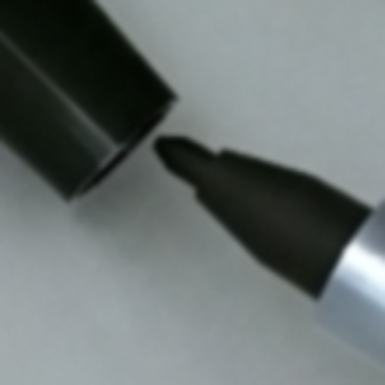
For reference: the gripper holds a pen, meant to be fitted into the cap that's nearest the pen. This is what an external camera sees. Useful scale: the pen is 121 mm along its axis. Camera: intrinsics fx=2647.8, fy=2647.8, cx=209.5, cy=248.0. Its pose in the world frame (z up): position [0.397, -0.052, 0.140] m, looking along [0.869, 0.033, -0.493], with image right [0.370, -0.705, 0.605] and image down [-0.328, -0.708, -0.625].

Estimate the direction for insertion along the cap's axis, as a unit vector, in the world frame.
[0.00, 1.00, 0.02]

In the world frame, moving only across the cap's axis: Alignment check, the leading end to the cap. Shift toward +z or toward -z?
-z

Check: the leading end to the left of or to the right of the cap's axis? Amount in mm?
3.0 mm right

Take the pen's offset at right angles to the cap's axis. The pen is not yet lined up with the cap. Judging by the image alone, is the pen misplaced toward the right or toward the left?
Toward the right

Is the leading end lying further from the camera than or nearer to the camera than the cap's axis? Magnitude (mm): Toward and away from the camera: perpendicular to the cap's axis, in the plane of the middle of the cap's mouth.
Hard to tell from this view: somewhere between 9.0 mm nearer and 11.0 mm further. A closer look or another angle would help.

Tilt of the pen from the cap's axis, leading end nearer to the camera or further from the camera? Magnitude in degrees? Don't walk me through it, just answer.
10.5 degrees further

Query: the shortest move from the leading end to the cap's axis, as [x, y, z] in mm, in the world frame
[-2.2, 0.0, -2.2]

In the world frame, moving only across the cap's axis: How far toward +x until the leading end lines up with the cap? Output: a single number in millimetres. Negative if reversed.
-2.2

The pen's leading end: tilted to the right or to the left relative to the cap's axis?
left

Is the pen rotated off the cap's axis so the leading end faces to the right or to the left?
left

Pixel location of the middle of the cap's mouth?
(124, 151)

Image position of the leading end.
(154, 140)

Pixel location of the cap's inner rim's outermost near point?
(120, 147)

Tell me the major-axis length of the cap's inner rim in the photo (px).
135

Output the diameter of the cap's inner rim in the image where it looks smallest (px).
10

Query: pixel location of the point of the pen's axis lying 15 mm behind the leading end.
(279, 215)

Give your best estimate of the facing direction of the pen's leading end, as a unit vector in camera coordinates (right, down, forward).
[-0.84, -0.51, 0.20]

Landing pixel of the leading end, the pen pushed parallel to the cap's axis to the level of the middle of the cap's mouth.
(145, 131)

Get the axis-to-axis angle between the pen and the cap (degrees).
17.8
